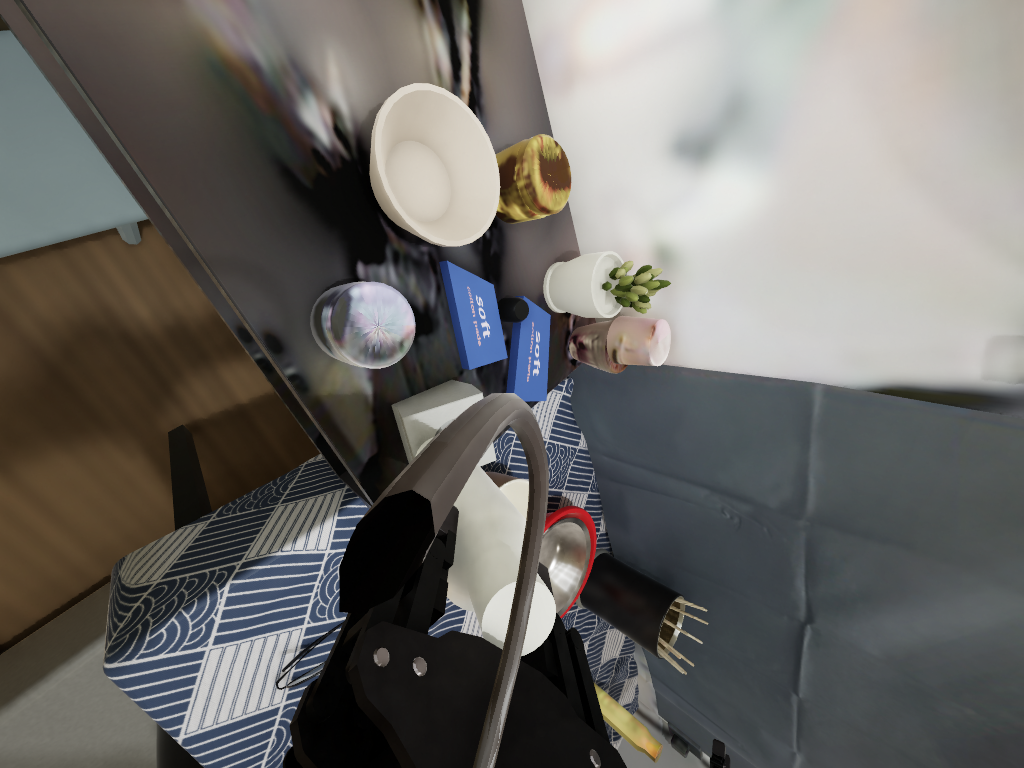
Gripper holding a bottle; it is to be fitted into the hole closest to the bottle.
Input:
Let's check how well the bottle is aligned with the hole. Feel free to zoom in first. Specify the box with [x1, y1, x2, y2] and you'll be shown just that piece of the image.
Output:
[340, 380, 590, 630]
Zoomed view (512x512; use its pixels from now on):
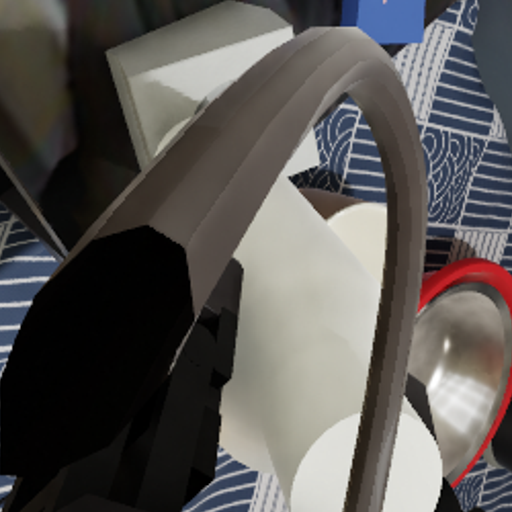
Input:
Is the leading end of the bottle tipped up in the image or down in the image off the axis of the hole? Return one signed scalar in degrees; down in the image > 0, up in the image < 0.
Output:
+12.4
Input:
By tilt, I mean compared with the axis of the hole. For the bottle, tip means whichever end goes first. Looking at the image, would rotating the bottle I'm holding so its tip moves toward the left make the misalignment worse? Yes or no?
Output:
No
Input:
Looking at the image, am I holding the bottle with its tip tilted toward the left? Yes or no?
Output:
No
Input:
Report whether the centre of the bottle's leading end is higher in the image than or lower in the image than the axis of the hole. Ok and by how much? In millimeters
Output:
Lower, 10.9 mm
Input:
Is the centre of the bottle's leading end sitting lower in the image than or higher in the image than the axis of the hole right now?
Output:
Lower
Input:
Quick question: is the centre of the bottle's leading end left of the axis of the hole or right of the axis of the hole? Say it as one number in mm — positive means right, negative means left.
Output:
-17.5
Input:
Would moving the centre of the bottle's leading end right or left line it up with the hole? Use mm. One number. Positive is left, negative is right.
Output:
-17.5
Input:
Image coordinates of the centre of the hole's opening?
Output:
x=241, y=126
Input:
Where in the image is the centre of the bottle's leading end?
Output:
x=206, y=166
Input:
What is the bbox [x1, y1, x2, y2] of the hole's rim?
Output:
[190, 77, 290, 174]
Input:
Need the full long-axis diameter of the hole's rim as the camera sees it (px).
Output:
105 px
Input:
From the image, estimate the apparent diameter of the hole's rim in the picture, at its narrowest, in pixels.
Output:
90 px
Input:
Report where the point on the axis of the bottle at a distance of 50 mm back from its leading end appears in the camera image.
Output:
x=223, y=200
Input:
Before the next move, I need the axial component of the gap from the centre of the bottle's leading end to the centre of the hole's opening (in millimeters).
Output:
8.1 mm
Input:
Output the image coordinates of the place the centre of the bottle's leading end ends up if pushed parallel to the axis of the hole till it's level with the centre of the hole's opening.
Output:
x=201, y=157
